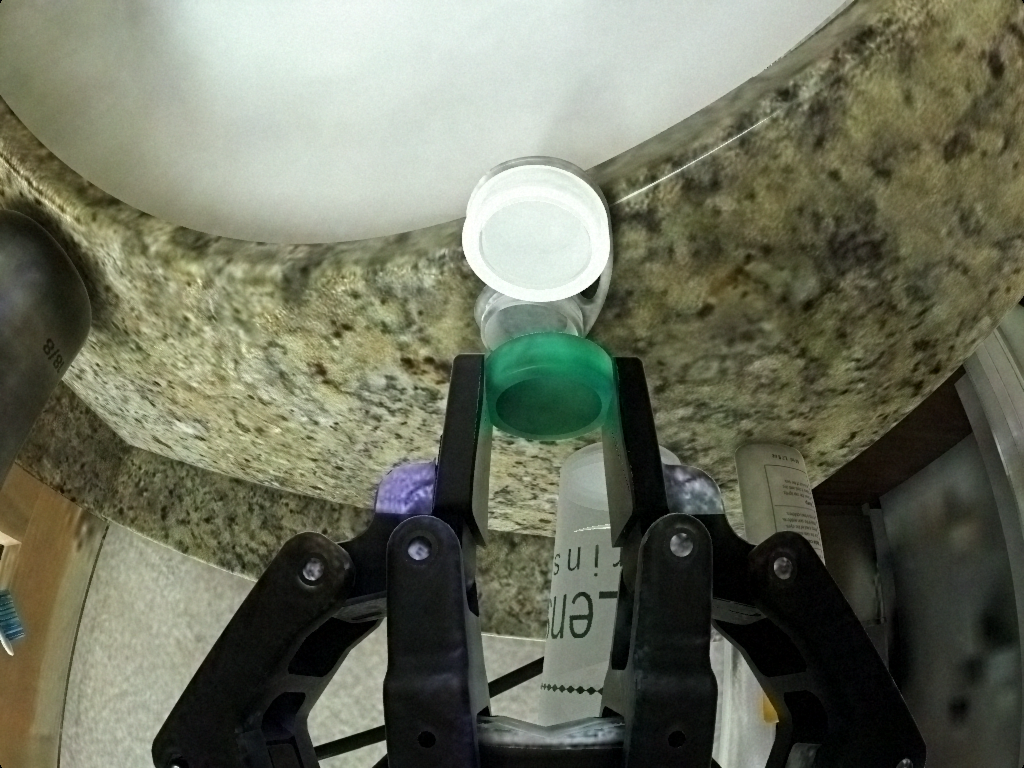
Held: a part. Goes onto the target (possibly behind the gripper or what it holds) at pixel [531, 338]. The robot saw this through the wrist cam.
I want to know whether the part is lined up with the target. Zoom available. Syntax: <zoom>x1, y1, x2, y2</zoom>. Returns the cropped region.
<zoom>440, 170, 740, 470</zoom>
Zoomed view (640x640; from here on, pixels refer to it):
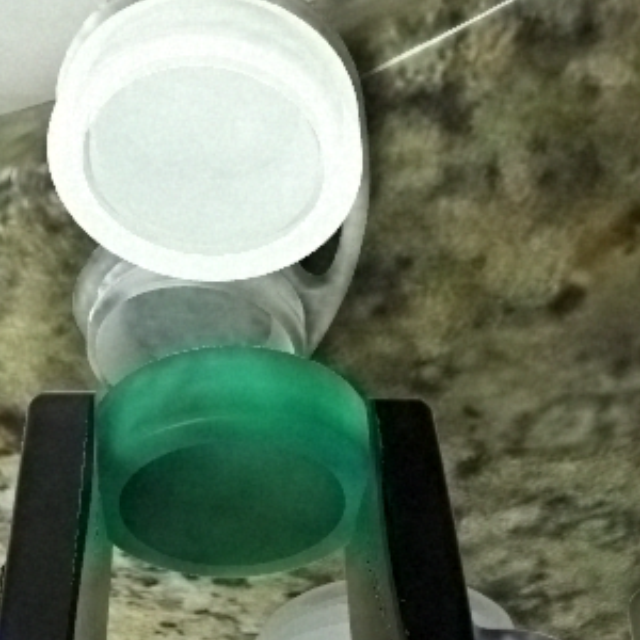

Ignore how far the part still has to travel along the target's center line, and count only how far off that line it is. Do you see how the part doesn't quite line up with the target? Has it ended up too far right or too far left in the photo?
It's ended up too far right.

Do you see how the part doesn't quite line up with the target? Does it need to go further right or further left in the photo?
It needs to go further left.

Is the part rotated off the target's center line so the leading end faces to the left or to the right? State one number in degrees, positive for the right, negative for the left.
-5

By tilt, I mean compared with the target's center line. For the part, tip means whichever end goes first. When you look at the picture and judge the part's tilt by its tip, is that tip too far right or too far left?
The tip is too far left.

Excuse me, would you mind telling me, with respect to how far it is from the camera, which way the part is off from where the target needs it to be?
Too near the camera

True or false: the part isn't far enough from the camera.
True

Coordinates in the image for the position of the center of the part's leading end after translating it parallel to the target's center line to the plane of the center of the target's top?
[238, 343]

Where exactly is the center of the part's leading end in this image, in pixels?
[230, 440]

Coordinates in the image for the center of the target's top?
[194, 360]

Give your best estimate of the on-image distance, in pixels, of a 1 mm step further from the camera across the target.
5.4

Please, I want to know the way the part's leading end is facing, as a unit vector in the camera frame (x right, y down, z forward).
[0.03, -0.80, 0.59]

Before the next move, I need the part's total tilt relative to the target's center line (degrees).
5°
